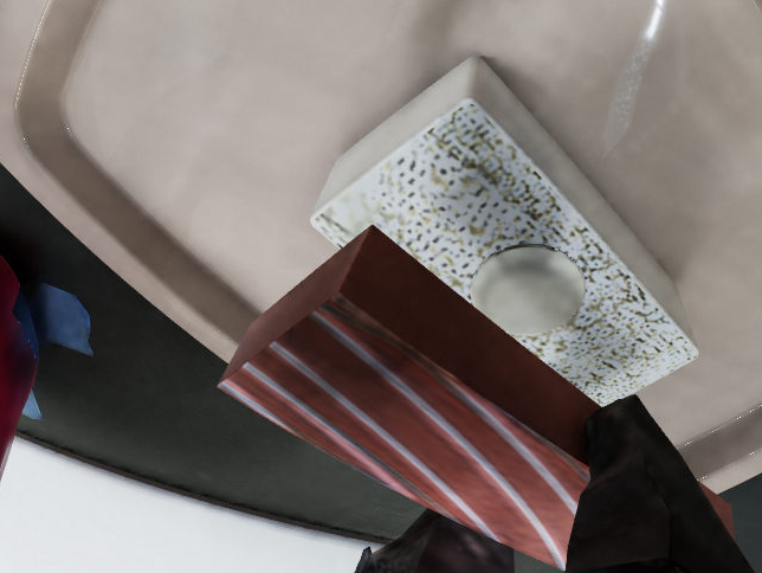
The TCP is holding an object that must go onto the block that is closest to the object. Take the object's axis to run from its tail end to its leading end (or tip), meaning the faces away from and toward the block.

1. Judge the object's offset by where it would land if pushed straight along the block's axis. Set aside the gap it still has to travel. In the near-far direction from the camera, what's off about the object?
It's too near the camera.
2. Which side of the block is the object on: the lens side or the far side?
the lens side
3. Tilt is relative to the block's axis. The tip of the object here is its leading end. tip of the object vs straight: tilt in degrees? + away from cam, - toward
-4.7°
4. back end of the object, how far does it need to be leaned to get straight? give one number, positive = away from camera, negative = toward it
-4.7°
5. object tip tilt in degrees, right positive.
5.1
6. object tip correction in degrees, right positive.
-5.1
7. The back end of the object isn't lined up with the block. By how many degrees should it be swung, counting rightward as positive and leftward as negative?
+5.1°
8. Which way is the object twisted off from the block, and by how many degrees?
Counterclockwise, 3.0°
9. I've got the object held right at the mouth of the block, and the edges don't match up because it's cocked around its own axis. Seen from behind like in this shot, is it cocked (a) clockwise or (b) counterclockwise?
b
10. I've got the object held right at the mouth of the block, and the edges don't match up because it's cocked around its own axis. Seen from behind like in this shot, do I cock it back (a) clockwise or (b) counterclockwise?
a
